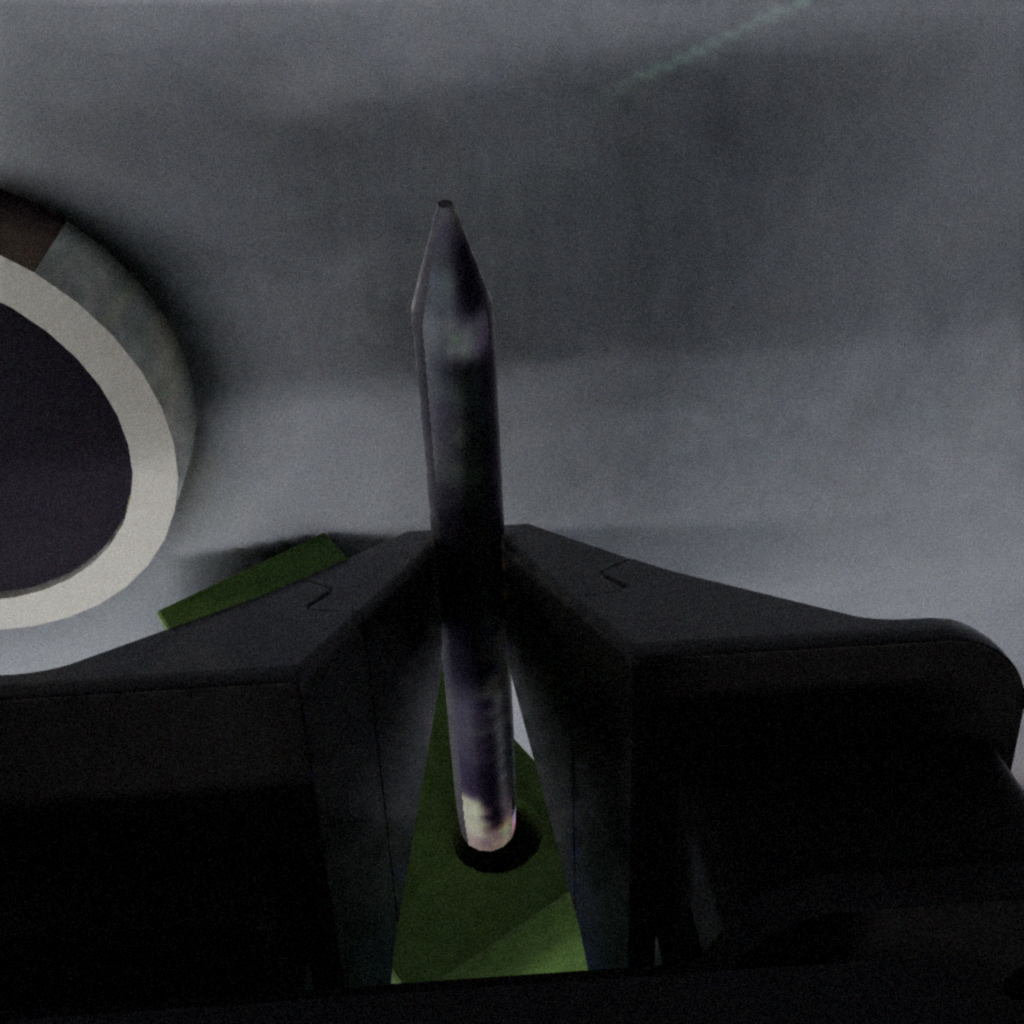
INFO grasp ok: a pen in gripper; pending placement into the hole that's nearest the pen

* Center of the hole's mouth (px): [497, 833]
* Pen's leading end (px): [487, 829]
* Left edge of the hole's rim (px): [451, 841]
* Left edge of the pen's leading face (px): [460, 834]
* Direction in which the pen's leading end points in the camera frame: [0.02, 0.71, 0.71]
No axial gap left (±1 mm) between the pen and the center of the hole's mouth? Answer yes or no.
Yes
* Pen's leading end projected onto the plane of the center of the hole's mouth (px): [488, 831]
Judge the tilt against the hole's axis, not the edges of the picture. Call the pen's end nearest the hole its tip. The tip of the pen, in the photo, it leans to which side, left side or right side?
left
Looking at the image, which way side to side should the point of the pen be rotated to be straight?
Right
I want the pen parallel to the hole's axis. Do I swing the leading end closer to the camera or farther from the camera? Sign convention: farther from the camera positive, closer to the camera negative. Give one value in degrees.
-7
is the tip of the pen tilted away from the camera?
yes
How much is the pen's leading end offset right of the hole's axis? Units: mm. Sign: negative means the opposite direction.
-1.5
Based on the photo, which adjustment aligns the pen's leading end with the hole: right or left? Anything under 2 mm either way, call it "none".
none
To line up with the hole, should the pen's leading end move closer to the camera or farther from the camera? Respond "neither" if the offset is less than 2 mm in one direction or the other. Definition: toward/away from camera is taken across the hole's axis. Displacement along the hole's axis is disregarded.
neither
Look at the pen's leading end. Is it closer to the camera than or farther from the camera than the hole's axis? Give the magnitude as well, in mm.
Farther, 0.6 mm
